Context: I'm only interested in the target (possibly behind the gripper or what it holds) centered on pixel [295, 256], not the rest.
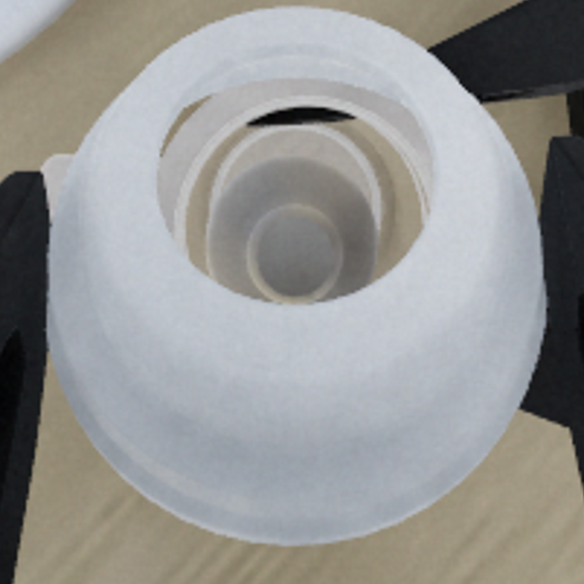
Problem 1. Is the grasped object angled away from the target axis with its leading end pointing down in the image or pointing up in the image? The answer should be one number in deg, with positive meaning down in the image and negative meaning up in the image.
26.9

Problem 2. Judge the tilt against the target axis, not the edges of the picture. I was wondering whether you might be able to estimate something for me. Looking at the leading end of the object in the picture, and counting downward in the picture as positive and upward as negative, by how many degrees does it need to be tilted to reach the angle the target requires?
-26.9°

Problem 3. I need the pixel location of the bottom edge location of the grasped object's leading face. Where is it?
x=295, y=547

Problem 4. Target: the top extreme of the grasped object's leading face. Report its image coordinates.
x=296, y=58

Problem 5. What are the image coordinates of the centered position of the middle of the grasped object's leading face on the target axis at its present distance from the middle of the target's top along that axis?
x=299, y=273

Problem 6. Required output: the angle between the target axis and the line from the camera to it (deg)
4.7

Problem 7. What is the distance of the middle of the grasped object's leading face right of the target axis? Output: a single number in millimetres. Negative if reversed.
-0.4

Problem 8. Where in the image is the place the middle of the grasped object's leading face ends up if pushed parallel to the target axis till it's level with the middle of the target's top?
x=292, y=252

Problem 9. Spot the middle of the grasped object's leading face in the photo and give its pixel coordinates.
x=295, y=268

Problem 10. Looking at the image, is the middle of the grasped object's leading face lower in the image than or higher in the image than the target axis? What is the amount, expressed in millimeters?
0.5 mm higher

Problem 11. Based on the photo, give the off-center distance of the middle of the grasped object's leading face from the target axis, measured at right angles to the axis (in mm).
0.7

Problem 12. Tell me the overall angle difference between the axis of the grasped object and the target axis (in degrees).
26.9
